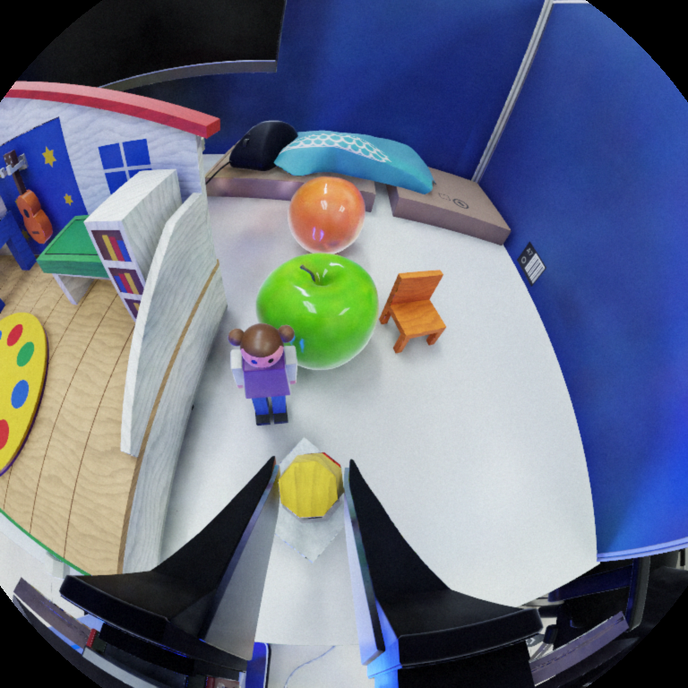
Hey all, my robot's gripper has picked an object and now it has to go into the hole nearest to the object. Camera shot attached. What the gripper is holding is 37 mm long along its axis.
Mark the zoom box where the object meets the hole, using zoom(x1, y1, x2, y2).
zoom(240, 450, 380, 590)
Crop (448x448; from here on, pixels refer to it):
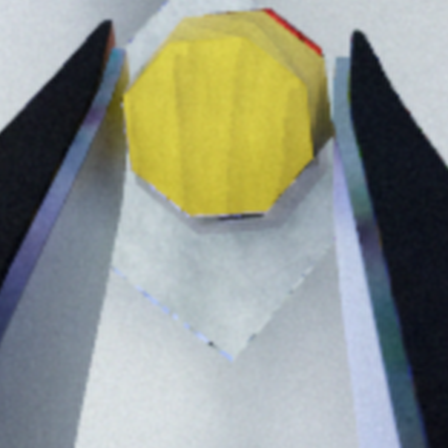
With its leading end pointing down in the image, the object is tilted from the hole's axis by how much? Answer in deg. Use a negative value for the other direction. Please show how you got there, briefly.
Leading end at (247, 85)
30 mm back along its center line: (224, 118)
If it were straight, that would be at (271, 52)
The difference has a component of 66.7 px down in the image
At about 9.1 px/mm, that's 66.7 / 9.1 = 7.3 mm
Its back end leans asin(7.3 / 30) = 14° that way, so its leading end points up in the image
=> -14
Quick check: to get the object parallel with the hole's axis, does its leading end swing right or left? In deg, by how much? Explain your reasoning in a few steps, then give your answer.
Leading end at (247, 85)
30 mm back along its center line: (224, 118)
If it were straight, that would be at (271, 52)
The difference has a component of 44.3 px left
At about 9.52 px/mm, that's 44.3 / 9.52 = 4.7 mm
Its back end leans asin(4.7 / 30) = 9° that way, so its leading end points right
=> 9° left
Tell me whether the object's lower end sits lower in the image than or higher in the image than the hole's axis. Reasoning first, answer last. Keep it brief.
Leading end at (247, 85), hole at (229, 139)
Gap along the axis ≈ 20.6 mm
Pushed straight in, it lands at (236, 101)
Its miss has a component of 39.1 px up in the image
Scale that way ≈ 6.12 px/mm
Offset = 39.1 / 6.12 = 6.4 mm
=> Higher
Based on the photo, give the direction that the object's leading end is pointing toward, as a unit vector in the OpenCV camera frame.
[-0.01, 0.33, 0.94]
